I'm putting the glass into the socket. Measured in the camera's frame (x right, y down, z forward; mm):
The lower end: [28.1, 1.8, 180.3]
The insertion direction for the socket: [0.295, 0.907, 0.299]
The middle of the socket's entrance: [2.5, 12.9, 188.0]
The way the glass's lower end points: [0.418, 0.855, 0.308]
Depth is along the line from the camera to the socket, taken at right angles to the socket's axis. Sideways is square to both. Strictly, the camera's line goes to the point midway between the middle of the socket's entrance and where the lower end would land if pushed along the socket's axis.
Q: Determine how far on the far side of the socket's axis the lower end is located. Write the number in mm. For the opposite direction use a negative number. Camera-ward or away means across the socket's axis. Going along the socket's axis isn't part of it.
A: -4.5

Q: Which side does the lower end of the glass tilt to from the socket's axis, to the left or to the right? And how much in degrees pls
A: 8° right

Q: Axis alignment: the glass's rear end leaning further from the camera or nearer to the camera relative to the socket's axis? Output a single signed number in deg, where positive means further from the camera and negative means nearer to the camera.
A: -1

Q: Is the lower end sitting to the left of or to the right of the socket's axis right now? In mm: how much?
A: 28.2 mm right
